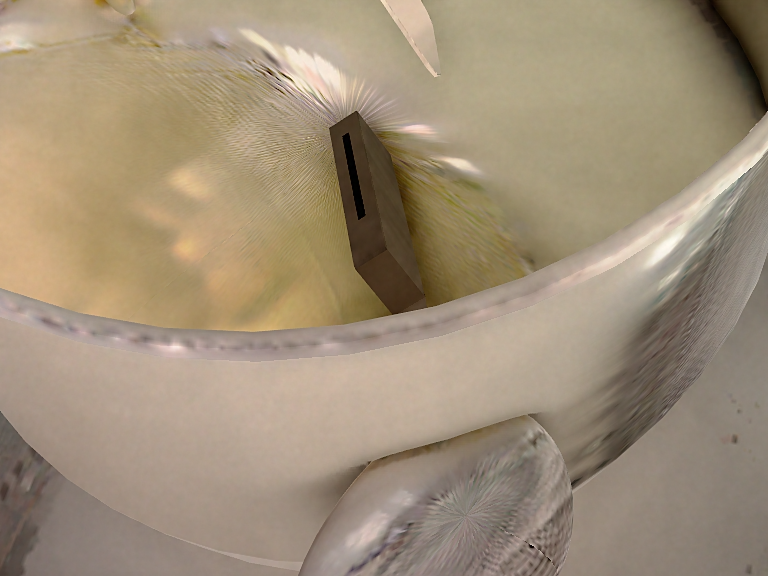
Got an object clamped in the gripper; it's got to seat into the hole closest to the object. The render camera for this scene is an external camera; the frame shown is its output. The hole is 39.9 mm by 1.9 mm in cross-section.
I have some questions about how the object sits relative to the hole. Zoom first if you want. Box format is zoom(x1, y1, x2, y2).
zoom(290, 0, 670, 380)
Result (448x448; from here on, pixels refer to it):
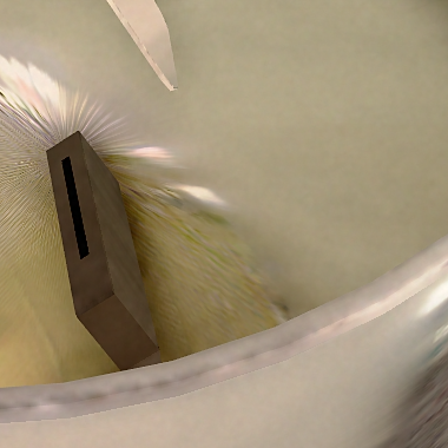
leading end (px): (171, 59)
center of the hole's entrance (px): (74, 205)
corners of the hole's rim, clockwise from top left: (61, 160), (69, 155), (89, 254), (80, 259)
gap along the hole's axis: 8.2 mm
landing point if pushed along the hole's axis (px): (193, 90)
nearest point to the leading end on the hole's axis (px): (51, 175)
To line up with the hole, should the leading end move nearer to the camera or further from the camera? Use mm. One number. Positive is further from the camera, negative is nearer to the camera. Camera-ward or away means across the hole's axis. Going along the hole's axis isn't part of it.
-9.1
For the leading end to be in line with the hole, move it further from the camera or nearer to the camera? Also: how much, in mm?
9.1 mm nearer
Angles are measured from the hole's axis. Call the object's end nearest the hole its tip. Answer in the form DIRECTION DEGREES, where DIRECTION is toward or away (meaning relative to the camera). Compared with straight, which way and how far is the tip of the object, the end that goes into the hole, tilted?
toward 2
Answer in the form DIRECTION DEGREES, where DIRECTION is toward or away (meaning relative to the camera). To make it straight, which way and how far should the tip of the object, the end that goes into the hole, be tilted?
away 2
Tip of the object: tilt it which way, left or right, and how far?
2° to the right
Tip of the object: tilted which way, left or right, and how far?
2° to the left
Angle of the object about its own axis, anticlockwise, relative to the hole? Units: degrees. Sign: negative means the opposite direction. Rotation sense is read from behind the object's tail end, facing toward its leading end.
-3
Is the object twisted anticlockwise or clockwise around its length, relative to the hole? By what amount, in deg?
3° clockwise
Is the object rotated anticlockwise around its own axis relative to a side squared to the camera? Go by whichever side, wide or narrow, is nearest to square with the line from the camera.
no
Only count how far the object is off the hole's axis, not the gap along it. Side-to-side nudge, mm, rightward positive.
-32.4 mm
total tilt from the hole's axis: 3°
